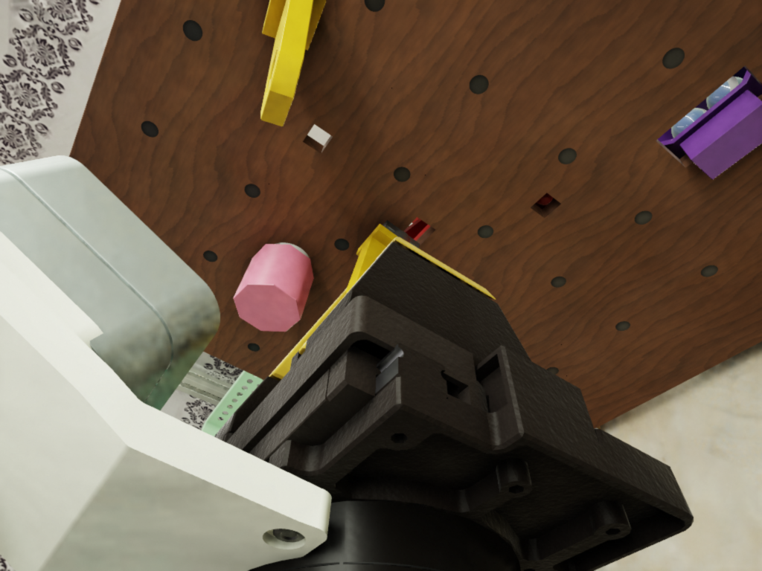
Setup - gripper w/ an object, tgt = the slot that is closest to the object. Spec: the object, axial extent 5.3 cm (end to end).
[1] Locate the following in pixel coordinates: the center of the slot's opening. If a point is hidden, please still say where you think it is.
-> (412, 238)
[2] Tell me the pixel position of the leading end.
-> (400, 235)
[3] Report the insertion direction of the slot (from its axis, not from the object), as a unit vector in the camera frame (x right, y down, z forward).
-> [0.08, -0.66, 0.75]
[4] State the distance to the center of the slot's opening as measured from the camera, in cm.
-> 20.6 cm
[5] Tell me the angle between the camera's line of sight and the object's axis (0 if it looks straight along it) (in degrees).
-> 31
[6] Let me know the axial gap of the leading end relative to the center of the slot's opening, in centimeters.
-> 0.2
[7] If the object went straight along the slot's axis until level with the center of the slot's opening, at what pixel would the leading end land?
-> (401, 231)
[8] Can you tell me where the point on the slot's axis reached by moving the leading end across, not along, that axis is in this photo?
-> (411, 241)
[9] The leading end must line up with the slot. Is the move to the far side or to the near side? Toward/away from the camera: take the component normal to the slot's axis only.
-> Far side
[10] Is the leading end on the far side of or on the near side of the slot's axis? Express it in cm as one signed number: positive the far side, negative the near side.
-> -0.3
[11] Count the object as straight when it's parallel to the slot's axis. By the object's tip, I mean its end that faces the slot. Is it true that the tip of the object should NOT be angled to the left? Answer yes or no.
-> no
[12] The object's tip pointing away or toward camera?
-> away
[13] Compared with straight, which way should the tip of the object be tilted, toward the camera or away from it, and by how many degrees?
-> Toward the camera, 6°
